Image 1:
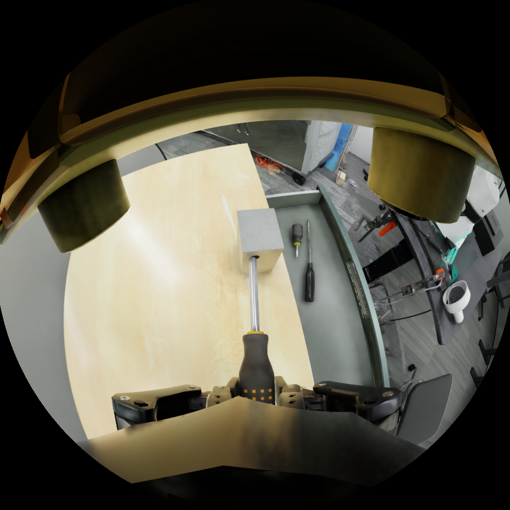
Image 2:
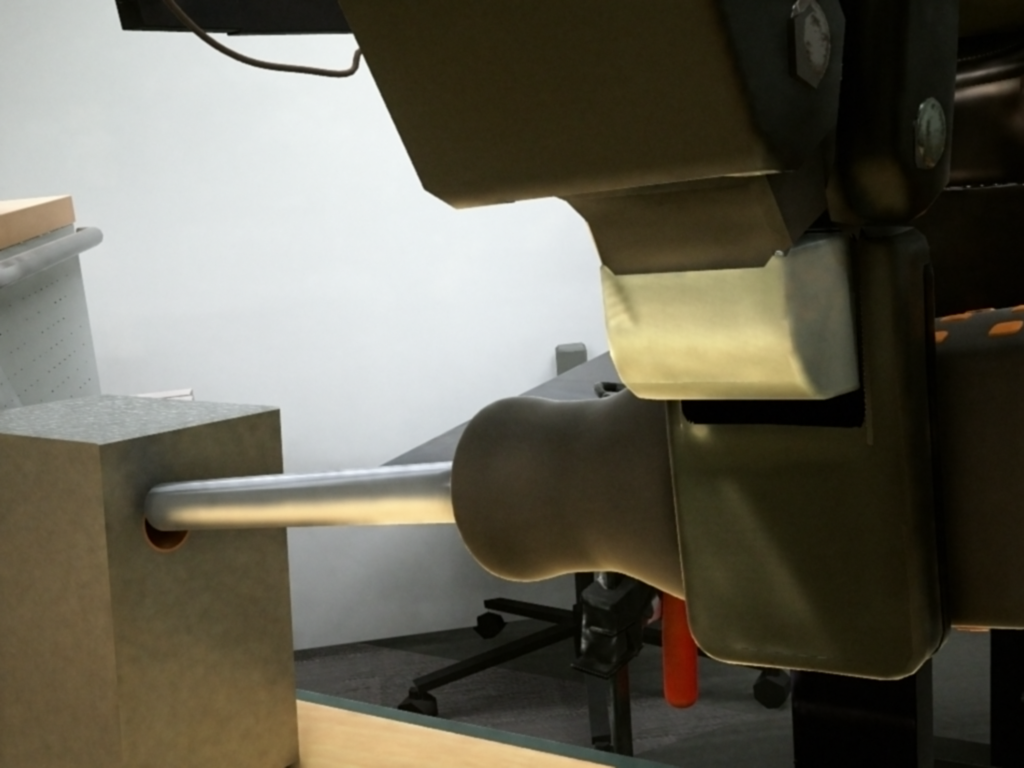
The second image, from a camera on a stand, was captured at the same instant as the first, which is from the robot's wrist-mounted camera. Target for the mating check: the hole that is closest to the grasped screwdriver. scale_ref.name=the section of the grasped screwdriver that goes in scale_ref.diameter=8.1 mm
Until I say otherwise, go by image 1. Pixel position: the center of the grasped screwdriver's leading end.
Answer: [252, 258]
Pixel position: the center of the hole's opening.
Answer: [254, 257]
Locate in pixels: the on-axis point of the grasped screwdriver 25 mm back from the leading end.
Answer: [253, 280]
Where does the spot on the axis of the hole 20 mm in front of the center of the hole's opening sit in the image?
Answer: [257, 275]
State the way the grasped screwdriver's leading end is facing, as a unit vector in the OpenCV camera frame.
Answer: [-0.03, -0.84, 0.54]
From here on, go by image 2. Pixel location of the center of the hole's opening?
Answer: [168, 519]
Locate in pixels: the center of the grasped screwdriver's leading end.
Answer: [163, 507]
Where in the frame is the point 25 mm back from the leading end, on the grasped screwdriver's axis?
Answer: [253, 501]
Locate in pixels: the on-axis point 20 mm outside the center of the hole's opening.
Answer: [253, 532]
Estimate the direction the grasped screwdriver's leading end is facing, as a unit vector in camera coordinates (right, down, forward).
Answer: [-0.75, 0.10, 0.66]
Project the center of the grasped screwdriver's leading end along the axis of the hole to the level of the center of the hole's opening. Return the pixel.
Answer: [153, 505]
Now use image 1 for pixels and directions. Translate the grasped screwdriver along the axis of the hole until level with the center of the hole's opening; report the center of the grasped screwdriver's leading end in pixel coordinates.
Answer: [252, 256]
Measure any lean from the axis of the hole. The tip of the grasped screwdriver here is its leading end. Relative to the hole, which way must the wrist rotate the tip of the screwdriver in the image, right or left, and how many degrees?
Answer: Left, 6 degrees
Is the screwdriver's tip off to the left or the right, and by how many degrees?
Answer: The right, 6°
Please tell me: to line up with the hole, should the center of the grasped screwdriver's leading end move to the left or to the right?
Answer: right
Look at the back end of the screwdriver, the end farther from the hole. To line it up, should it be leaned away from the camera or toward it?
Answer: Away
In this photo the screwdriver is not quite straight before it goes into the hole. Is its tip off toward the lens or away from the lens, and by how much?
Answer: Away from the lens, 10°
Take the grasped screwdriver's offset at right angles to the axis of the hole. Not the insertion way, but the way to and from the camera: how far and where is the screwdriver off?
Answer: 3.5 mm too close to the camera
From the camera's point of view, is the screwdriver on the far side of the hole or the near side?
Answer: The near side
